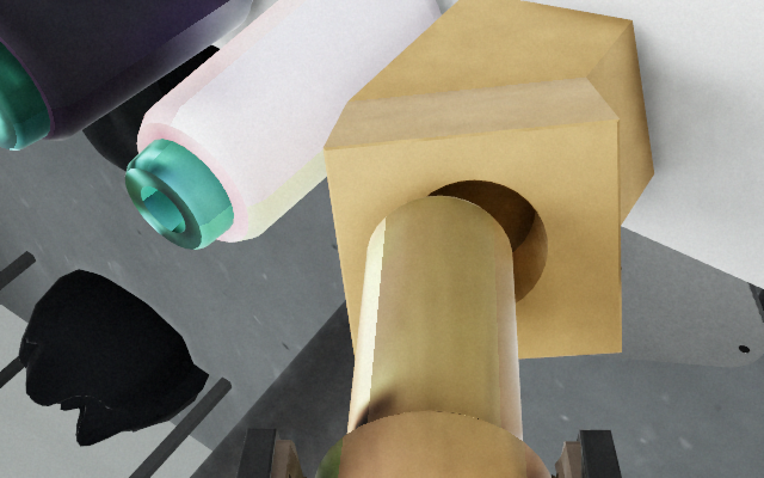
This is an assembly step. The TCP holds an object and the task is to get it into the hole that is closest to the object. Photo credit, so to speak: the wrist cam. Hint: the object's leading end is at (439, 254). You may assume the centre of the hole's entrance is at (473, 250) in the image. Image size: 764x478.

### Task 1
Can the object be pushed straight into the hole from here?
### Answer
Not yet. Tilt the object's back end 9.6 degrees nearer to the camera, pivoting on its leading end. Shift the object 7.9 mm to the right. Then slide it straight in.
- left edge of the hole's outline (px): (399, 251)
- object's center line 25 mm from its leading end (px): (437, 321)
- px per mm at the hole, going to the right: 4.3
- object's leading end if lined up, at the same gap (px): (473, 255)
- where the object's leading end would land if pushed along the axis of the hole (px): (439, 249)
